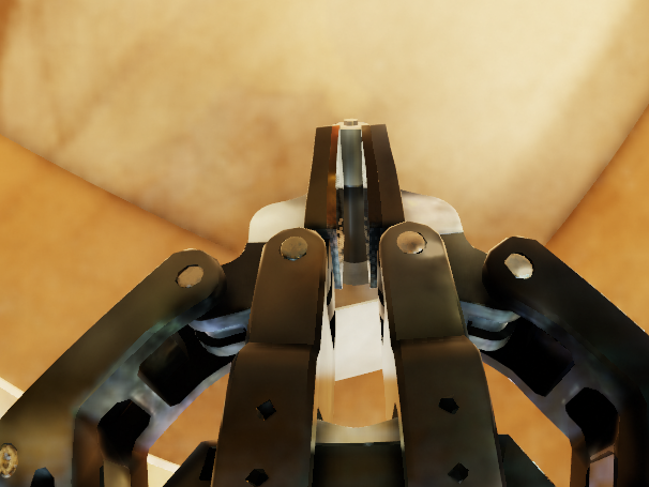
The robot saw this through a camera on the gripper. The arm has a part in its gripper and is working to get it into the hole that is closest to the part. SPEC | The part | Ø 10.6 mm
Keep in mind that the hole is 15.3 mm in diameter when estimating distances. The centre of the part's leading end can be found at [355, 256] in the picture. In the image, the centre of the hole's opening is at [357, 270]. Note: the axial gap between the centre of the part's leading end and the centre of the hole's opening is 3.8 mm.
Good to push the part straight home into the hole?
Not yet. Shift the part 2.7 mm towards the camera. Then push it straight in.

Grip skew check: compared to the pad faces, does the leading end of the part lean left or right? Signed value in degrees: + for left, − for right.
0
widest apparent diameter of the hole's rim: 48 px
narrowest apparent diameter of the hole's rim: 28 px
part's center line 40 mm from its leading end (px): [351, 134]
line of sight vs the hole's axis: 54°
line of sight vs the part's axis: 56°
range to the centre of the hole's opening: 12.8 cm
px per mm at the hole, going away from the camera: 1.8
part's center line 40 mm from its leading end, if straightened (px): [350, 134]
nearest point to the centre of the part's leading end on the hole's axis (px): [356, 261]
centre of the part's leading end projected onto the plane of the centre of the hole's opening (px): [355, 265]
